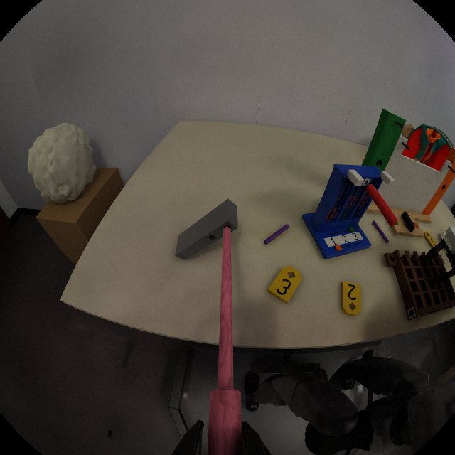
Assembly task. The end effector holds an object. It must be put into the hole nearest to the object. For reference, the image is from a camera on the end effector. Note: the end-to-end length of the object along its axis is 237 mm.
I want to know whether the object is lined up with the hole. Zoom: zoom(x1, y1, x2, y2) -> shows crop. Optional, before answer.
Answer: zoom(190, 190, 290, 290)
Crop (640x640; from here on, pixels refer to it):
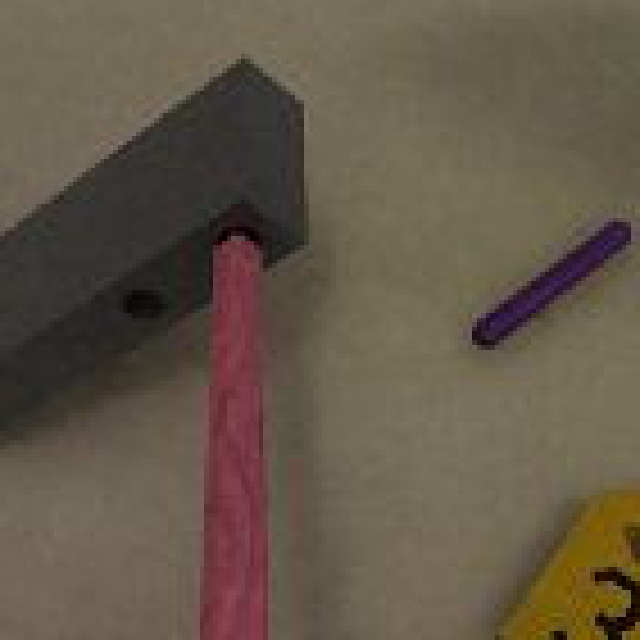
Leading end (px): (238, 240)
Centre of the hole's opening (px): (240, 244)
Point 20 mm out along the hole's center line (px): (239, 321)
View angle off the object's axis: 29°
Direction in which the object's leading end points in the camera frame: [0.00, -0.48, 0.88]
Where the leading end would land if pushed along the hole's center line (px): (238, 236)
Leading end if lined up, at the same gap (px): (240, 247)
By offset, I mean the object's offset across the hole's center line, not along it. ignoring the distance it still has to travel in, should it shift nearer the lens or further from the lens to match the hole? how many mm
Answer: further from the lens, 2.2 mm
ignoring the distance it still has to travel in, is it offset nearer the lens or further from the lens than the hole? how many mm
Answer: nearer the lens, 2.2 mm
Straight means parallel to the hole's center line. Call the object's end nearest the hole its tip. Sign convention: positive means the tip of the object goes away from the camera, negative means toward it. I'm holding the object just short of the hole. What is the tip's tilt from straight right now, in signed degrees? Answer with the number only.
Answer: 20
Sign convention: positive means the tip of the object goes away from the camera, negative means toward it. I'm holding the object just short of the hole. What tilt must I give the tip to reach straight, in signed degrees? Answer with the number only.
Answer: -20
